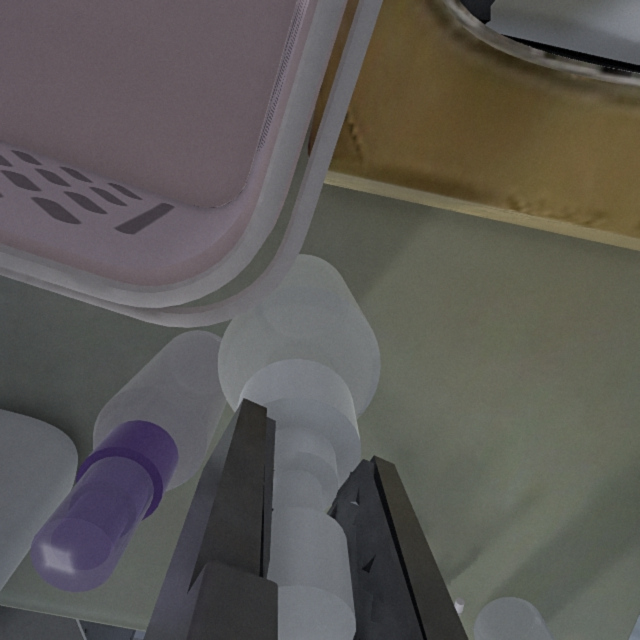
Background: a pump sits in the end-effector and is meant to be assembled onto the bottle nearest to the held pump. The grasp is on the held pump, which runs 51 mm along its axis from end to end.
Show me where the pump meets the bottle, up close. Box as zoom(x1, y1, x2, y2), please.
zoom(60, 250, 450, 640)
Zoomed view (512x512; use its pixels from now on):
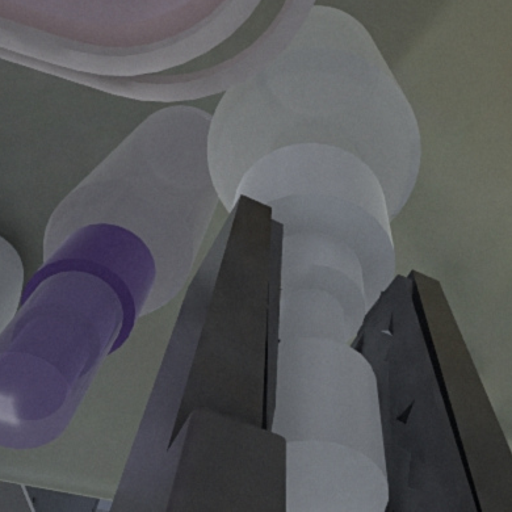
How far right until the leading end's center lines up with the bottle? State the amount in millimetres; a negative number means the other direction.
0.5
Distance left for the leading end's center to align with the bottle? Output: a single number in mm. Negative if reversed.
-0.5
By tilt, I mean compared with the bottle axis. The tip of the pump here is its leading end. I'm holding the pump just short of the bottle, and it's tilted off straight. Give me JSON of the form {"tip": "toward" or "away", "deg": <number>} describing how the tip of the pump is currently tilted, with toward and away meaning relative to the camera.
{"tip": "toward", "deg": 12}
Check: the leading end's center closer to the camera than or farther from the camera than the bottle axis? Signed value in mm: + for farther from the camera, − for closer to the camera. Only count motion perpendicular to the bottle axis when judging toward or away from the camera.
-0.5
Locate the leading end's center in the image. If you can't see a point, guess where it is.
(310, 208)
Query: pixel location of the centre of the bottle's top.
(314, 172)
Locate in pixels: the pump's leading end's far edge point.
(308, 268)
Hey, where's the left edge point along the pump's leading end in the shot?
(234, 206)
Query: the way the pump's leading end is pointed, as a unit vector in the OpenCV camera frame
[-0.01, -0.41, 0.91]
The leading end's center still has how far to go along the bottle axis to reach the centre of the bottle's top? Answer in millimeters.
19.3 mm
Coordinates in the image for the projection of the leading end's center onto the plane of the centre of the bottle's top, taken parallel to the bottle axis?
(311, 170)
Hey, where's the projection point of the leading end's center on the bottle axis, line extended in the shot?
(313, 211)
